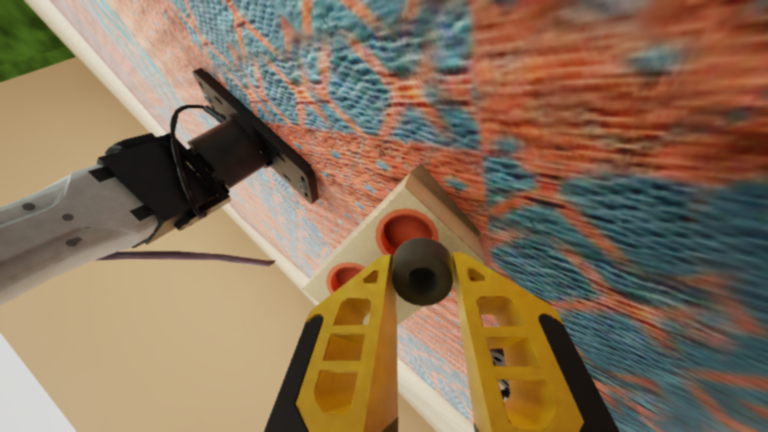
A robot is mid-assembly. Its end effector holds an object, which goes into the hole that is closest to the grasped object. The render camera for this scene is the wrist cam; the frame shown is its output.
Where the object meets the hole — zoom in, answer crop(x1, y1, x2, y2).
crop(350, 180, 500, 330)
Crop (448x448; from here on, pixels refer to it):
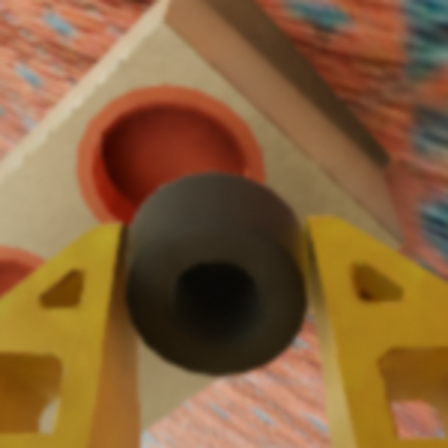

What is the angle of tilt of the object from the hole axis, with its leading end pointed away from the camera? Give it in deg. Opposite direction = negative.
+2.3

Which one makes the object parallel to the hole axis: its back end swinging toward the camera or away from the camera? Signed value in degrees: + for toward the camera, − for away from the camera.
-2.3

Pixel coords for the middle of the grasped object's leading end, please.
(215,249)

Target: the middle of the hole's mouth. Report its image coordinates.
(168,173)

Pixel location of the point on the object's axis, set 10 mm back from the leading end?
(215,288)

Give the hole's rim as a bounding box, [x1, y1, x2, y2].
[92, 102, 246, 240]

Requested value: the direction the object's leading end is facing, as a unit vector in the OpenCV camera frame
[0.13, -0.34, 0.93]

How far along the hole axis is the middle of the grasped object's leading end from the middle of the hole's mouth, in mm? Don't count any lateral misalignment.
23.9 mm

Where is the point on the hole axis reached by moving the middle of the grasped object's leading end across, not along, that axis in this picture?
(150,247)
